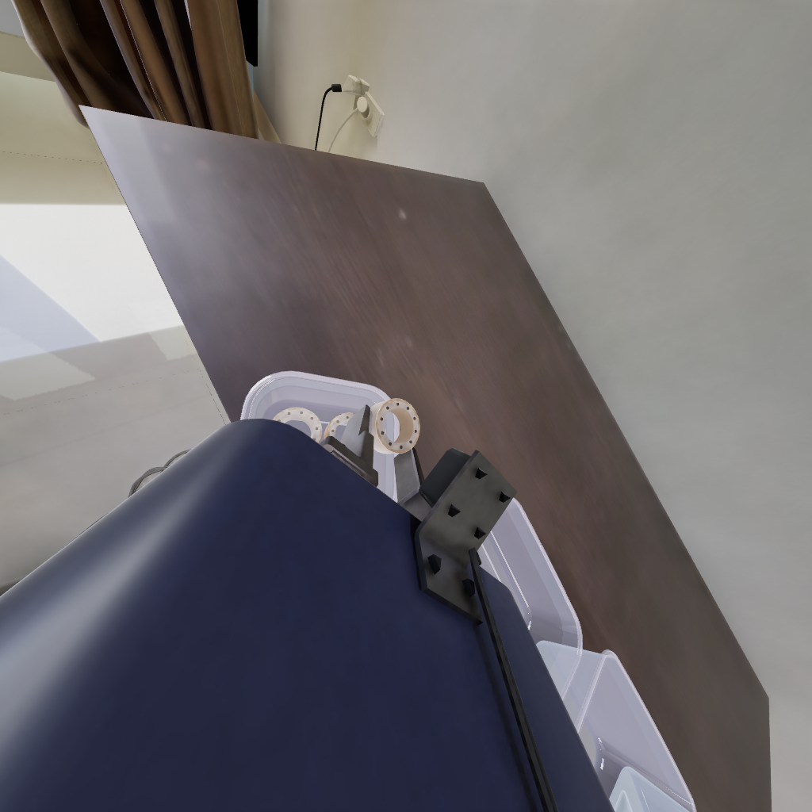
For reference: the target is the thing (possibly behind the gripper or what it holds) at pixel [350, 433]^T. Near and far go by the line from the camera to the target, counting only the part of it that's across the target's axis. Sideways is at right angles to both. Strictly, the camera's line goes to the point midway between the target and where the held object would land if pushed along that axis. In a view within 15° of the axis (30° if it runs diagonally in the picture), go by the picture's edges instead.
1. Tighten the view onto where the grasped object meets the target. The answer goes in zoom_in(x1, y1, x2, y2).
zoom_in(270, 360, 420, 510)
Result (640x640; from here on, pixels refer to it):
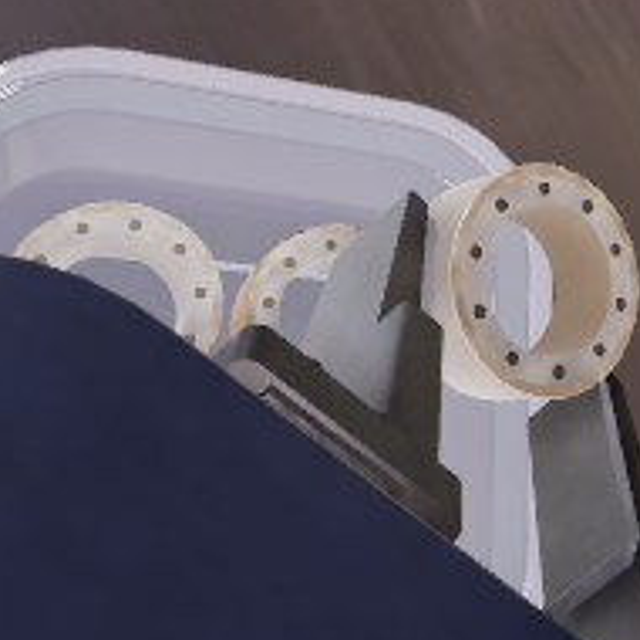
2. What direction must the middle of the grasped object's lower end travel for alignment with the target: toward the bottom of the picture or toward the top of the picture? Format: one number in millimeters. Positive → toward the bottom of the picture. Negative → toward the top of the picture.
-10.8
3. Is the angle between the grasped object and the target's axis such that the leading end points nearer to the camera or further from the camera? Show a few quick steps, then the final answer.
Leading end at (495, 288)
10 mm back along its center line: (525, 283)
If it were straight, that would be at (517, 276)
The difference has a component of 4.6 px further from the camera
At about 4.96 px/mm, that's 4.6 / 4.96 = 0.9 mm
Its rear end leans asin(0.9 / 10) = 5° that way, so its leading end points nearer to the camera
Answer: Nearer
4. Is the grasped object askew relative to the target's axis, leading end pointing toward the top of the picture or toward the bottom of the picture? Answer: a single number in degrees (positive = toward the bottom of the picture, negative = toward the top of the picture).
-10
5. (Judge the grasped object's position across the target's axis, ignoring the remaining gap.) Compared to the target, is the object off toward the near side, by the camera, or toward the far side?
Toward the far side, 13.1 mm.
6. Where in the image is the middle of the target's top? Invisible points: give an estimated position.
(342, 315)
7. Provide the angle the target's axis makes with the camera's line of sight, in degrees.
18°
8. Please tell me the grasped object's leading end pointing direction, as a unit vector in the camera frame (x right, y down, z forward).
[-0.61, 0.16, 0.78]
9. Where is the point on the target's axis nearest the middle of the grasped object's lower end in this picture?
(409, 270)
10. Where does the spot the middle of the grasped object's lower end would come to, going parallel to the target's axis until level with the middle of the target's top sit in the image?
(416, 329)
